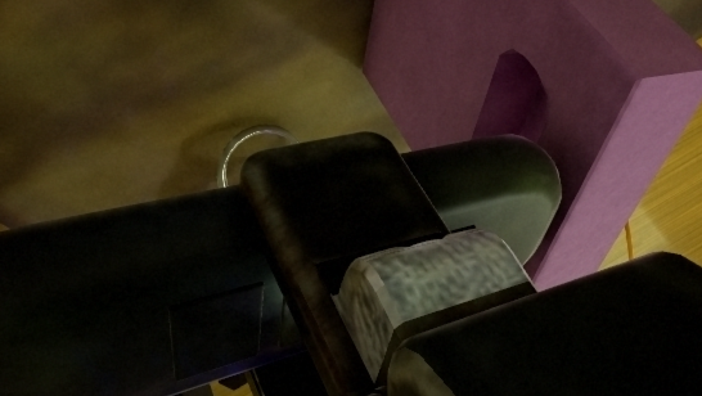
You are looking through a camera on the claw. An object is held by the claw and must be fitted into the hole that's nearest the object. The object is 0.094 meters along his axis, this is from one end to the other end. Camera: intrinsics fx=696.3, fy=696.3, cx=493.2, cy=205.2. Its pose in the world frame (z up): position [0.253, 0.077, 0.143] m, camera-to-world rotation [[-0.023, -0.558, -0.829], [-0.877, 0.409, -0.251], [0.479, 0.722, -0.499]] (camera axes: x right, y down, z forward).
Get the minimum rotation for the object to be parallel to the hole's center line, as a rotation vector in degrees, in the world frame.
[-1, 0, 0]
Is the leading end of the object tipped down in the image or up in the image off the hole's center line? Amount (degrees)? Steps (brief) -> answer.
Leading end at [541, 205]
50 mm back along its center line: [285, 274]
If it were straight, that would be at [283, 268]
The difference has a component of 6.1 px down in the image
At about 6.48 px/mm, that's 6.1 / 6.48 = 0.9 mm
Its rear end leans asin(0.9 / 50) = 1° that way, so its leading end points up in the image
Answer: up, 1°
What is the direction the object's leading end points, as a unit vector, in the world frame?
[-0.34, -0.94, -0.02]
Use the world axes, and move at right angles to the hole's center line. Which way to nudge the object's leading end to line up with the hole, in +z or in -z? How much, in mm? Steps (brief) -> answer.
Move down in the image ≈ -13.3 mm, along [-0.58, 0.21, 0.79]
Move away from the camera ≈ 11.6 mm, along [-0.74, 0.27, -0.62]
z: -13.3 × 0.79 + 11.6 × -0.62 = -17.7 mm
Answer: -z, 17.7 mm
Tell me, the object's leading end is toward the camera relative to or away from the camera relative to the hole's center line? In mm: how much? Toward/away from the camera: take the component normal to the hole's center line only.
toward, 11.6 mm
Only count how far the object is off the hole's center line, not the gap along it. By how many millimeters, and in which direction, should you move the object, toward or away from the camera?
11.6 mm away from the camera
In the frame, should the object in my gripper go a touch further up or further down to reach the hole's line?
up
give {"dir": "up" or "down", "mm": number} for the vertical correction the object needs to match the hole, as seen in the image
{"dir": "up", "mm": 13.3}
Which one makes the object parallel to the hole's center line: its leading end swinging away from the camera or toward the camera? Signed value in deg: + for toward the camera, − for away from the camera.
1
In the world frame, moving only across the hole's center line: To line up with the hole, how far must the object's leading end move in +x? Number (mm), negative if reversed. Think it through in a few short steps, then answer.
Move down in the image ≈ -13.3 mm, along [-0.58, 0.21, 0.79]
Move away from the camera ≈ 11.6 mm, along [-0.74, 0.27, -0.62]
x: -13.3 × -0.58 + 11.6 × -0.74 = -0.9 mm
Answer: -0.9
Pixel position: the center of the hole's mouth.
[499, 146]
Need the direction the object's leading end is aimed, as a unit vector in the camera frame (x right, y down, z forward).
[0.82, -0.21, 0.53]
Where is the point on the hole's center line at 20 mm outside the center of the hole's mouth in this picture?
[413, 161]
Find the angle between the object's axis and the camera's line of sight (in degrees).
54°
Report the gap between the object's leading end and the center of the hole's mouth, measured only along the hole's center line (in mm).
1.0 mm
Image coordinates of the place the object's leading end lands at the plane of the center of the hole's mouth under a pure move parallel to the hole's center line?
[545, 204]
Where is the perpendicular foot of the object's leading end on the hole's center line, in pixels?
[495, 146]
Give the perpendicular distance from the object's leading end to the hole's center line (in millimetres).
17.6 mm
